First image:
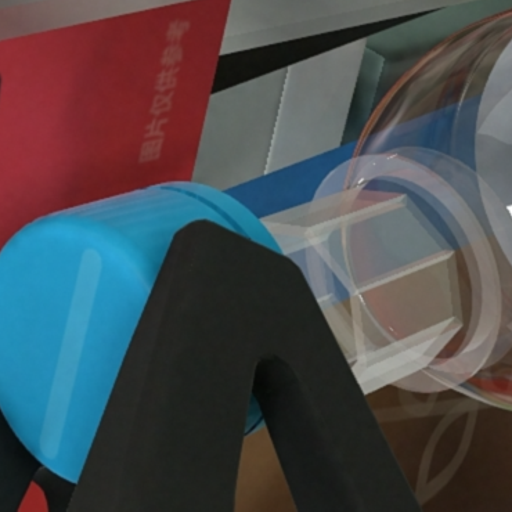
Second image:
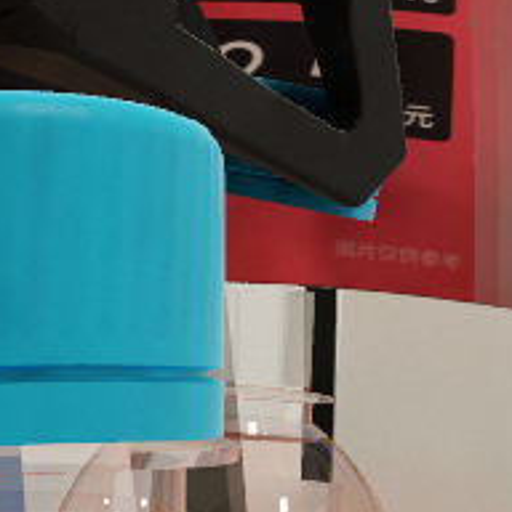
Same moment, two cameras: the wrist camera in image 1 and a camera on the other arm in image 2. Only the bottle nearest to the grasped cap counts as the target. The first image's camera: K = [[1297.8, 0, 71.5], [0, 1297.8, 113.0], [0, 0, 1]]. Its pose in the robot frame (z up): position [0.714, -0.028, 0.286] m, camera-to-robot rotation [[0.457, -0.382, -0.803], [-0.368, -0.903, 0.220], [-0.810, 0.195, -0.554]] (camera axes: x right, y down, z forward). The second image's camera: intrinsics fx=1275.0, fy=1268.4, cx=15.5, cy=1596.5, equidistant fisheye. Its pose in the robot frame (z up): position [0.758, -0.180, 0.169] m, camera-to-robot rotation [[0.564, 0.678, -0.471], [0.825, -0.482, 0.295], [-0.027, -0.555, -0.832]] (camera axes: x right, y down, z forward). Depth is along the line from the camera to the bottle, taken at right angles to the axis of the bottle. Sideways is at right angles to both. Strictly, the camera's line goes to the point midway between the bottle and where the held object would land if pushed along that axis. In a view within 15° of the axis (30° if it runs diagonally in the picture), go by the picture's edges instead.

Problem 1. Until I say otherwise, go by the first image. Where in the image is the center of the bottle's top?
(292, 313)
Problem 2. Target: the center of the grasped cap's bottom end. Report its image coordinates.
(193, 310)
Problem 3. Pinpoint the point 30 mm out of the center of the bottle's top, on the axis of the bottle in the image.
(95, 390)
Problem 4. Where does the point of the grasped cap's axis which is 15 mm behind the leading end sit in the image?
(105, 343)
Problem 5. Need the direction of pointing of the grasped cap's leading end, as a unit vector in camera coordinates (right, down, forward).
[0.68, -0.12, 0.72]
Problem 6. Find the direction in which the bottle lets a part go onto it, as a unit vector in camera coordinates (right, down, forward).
[0.81, -0.19, 0.55]
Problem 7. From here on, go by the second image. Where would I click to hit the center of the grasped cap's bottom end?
(272, 198)
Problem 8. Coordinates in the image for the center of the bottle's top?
(232, 286)
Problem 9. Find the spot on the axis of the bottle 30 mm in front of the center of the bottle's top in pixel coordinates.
(235, 121)
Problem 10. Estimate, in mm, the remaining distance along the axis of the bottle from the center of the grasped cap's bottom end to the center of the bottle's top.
16.4 mm
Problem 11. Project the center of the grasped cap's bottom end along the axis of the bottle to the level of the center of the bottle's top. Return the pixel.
(270, 289)
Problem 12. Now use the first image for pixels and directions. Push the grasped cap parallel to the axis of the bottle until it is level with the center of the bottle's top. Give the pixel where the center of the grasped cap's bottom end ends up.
(296, 272)
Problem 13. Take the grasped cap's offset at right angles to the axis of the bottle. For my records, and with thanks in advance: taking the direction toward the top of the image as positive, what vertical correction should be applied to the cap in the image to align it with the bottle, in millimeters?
-4.4 mm
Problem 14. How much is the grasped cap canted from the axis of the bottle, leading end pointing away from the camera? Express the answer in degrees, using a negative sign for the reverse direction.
13.0
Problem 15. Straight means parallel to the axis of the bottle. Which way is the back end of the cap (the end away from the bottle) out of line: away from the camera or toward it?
Toward it
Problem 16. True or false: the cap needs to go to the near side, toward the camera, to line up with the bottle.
False
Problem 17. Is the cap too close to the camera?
Yes.
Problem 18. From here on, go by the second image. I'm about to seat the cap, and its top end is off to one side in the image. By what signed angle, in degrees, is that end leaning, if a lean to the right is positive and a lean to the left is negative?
8.2°
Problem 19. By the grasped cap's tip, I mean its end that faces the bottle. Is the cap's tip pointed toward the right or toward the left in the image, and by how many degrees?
Toward the left, 8.2°
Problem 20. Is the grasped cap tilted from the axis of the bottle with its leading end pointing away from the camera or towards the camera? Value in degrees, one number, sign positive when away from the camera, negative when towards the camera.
10.1
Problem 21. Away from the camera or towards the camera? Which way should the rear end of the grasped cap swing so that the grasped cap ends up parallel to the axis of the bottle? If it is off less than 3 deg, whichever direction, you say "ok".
Away
